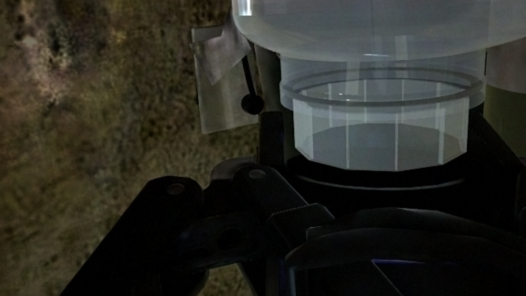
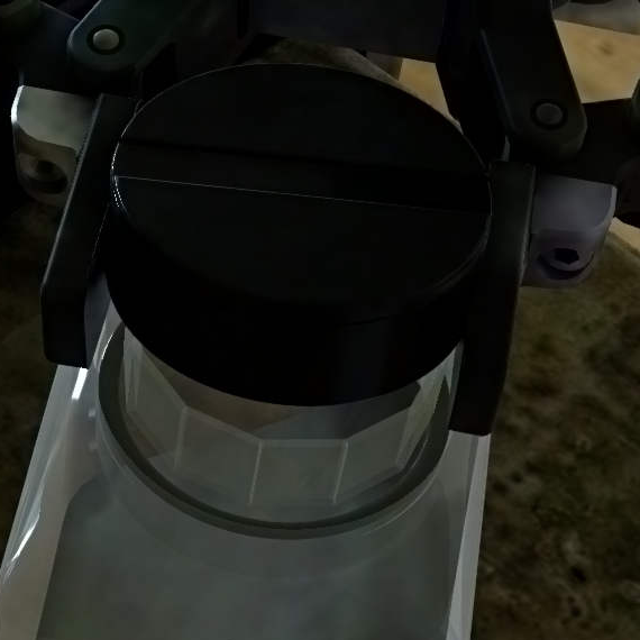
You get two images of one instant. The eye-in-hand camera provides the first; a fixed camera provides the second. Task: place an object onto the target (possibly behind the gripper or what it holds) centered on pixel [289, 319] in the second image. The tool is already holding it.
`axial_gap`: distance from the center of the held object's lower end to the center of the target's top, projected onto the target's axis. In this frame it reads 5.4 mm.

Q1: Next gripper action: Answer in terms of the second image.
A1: Tilt the object's tail end 6° to the near side, pivoting on its leading end. Shift the object 1.1 mm right and 3.9 mm to the near side. Then slide it straight on.

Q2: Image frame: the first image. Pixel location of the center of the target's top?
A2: (378, 143)

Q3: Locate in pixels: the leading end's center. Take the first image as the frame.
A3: (376, 164)

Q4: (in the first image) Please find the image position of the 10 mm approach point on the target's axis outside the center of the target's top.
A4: (378, 174)

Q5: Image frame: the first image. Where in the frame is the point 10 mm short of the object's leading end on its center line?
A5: (376, 197)

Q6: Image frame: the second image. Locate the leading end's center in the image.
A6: (290, 275)

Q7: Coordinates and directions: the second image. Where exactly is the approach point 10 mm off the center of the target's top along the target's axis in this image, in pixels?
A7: (297, 275)

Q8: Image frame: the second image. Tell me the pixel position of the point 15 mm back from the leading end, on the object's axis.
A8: (300, 198)

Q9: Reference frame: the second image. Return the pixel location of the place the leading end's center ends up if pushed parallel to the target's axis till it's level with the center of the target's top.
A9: (286, 298)

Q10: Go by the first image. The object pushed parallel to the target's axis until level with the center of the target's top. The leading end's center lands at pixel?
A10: (376, 147)

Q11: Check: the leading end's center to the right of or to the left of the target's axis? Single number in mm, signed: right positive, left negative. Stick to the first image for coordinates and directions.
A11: -0.5
